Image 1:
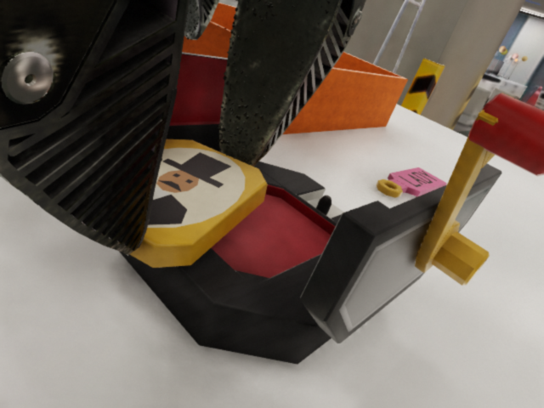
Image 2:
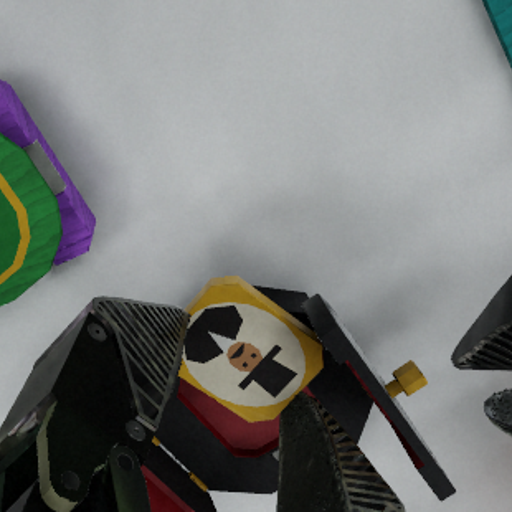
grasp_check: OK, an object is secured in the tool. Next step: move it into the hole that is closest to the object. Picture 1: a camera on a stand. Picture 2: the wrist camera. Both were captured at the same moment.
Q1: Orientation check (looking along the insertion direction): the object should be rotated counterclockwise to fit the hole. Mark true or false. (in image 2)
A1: False
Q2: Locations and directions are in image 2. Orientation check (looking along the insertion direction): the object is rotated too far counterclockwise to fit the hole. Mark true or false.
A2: True
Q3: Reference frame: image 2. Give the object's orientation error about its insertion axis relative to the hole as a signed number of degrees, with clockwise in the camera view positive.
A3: -17°
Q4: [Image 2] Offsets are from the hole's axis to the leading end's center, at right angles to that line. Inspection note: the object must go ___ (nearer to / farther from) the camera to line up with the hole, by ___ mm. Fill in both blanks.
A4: Farther from, 29.4 mm
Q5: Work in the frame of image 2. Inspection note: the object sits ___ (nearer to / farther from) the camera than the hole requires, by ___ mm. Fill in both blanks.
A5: Nearer to, 29.4 mm
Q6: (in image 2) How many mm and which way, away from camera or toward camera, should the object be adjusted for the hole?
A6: 29.4 mm away from the camera.
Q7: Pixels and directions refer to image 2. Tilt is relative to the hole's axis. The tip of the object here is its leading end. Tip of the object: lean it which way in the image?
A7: Left
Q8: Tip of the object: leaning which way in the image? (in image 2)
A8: Right
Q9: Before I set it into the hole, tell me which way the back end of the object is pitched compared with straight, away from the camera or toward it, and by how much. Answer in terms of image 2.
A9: Toward the camera by 8°
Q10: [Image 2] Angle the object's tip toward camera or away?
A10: toward
